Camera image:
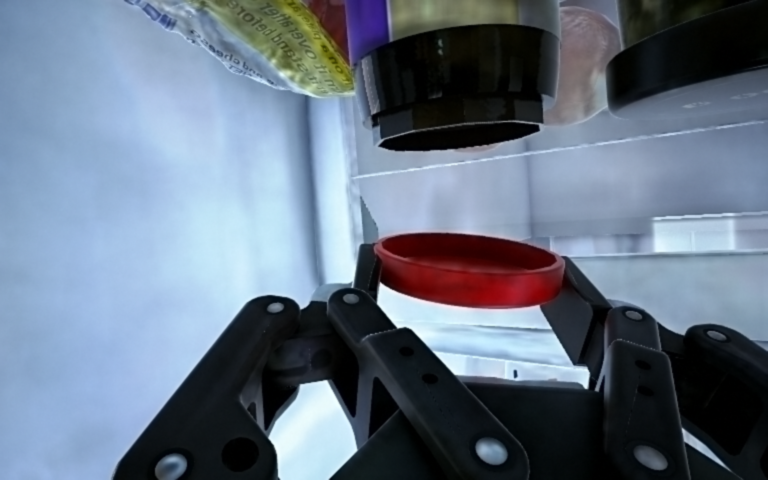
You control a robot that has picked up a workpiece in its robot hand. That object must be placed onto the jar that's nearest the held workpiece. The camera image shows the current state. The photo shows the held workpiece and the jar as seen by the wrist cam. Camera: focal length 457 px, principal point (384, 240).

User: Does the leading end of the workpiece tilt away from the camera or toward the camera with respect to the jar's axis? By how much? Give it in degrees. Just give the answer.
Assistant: toward, 6°

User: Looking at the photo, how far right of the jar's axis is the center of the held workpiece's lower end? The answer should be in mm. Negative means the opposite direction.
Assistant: 0.4

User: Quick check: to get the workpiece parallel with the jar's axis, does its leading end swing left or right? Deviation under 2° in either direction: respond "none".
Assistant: left

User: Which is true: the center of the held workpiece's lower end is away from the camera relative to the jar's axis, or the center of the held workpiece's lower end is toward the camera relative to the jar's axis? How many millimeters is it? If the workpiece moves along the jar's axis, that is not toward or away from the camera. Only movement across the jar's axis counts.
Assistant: Can't tell exactly from this view: somewhere between 7.0 mm toward and 3.0 mm away. I'd look again from closer, or from another side.

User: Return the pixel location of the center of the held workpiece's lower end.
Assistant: (466, 248)

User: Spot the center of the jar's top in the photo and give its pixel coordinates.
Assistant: (457, 138)

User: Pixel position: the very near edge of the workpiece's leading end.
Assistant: (466, 271)

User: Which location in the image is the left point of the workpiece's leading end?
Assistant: (375, 241)

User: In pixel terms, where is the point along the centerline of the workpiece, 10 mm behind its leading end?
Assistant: (463, 276)

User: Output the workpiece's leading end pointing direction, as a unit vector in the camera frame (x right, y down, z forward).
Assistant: [0.05, -0.98, -0.19]

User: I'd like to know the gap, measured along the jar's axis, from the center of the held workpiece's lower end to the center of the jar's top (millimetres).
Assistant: 37.8 mm

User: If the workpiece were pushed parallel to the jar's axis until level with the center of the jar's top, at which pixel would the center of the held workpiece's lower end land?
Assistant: (458, 138)

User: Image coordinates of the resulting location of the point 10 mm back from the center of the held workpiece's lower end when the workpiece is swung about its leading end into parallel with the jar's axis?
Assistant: (468, 277)

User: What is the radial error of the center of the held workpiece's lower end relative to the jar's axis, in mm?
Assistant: 0.5 mm
